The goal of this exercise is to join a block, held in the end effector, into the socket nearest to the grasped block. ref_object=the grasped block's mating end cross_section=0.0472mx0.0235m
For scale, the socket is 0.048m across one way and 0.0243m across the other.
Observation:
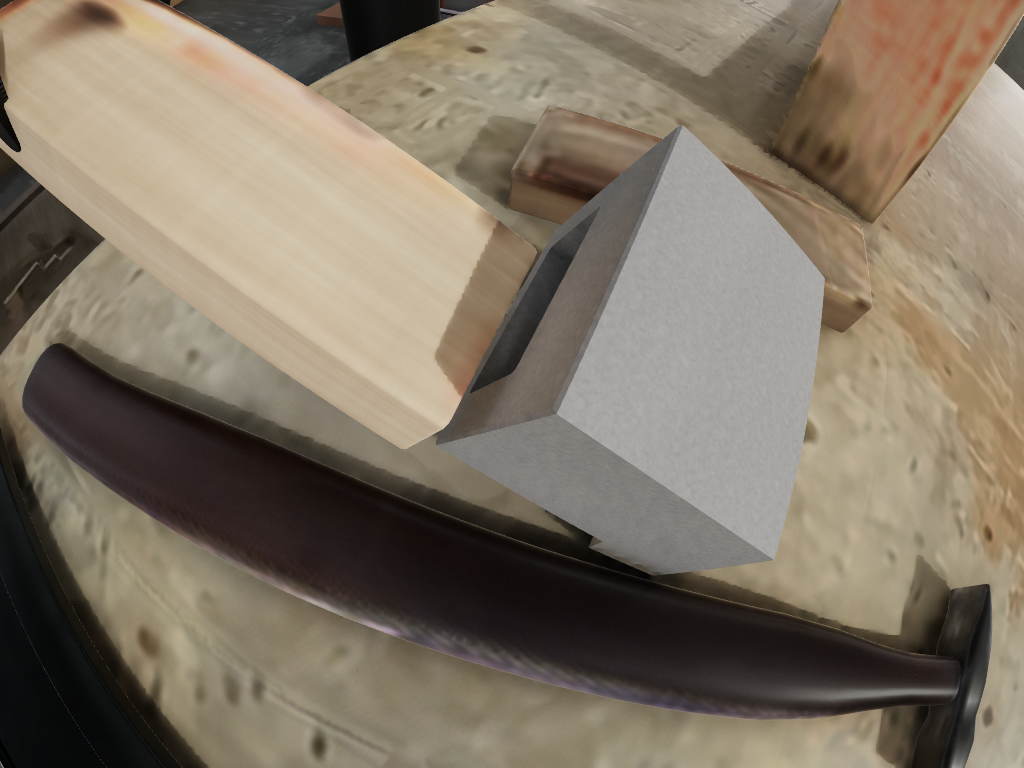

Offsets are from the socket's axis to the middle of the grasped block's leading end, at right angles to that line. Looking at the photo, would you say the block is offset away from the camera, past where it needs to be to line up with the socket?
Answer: No

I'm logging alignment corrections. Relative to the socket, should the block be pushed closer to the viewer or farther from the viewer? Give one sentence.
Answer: It should be pushed farther from the viewer.

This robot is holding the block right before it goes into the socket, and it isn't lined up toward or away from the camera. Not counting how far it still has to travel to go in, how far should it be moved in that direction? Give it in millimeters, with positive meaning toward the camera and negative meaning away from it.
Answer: -7.2 mm

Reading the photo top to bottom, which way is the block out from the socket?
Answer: Toward the bottom

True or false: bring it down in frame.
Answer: False

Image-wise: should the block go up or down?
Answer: Up

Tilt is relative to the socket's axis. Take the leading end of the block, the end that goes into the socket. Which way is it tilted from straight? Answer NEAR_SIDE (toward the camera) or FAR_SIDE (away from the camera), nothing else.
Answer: FAR_SIDE

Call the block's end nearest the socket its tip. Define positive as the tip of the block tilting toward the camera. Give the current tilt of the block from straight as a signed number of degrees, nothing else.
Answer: -2
